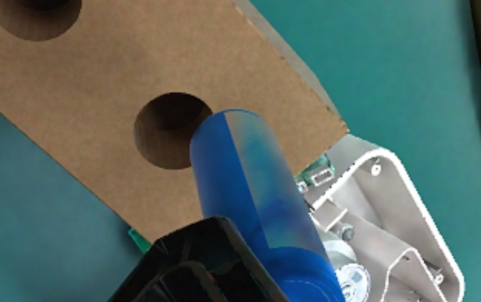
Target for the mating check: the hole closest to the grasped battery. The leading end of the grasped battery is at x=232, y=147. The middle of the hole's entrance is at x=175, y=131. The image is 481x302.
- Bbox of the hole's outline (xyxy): [133, 92, 217, 169]

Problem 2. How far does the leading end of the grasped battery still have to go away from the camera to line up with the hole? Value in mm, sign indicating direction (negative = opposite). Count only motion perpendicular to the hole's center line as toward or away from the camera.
+5

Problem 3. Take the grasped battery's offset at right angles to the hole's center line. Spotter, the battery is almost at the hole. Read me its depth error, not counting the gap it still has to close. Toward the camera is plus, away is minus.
+5 mm
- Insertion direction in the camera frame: [-0.15, -0.47, 0.87]
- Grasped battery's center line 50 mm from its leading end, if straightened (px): x=275, y=276
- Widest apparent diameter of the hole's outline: 84 px
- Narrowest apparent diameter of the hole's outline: 77 px
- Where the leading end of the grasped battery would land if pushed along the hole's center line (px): x=217, y=102
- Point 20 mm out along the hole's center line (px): x=183, y=168
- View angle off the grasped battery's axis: 25.5°
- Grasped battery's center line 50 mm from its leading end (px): x=273, y=274

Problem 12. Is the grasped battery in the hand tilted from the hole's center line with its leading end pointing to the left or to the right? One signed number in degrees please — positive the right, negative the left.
+0.2

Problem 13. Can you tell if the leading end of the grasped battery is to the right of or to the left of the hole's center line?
Right

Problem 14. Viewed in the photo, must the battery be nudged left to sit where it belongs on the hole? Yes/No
Yes
